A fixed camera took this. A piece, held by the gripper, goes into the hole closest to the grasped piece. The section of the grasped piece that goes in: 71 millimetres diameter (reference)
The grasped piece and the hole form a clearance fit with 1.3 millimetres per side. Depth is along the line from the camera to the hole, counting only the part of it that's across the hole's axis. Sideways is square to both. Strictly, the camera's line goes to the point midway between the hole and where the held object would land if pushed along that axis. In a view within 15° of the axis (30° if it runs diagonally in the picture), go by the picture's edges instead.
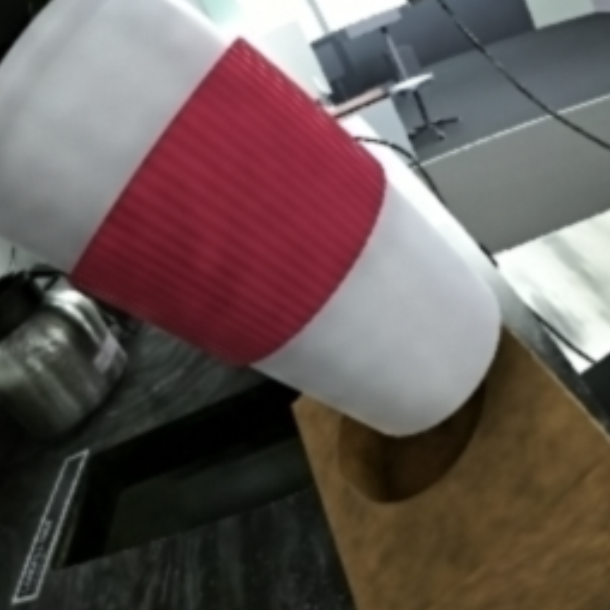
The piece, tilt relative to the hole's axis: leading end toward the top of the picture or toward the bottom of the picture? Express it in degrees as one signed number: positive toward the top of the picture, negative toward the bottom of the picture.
0
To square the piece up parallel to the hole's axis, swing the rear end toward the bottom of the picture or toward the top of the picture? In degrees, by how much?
0 degrees
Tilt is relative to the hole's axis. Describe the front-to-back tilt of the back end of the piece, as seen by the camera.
Leaning away from the camera
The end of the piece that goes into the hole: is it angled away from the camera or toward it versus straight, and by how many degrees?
Toward the camera, 3°
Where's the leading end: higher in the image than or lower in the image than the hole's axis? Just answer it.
higher
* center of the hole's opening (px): (404, 411)
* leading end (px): (428, 355)
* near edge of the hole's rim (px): (460, 457)
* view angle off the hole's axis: 49 degrees
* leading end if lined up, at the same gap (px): (391, 403)
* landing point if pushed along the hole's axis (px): (441, 364)
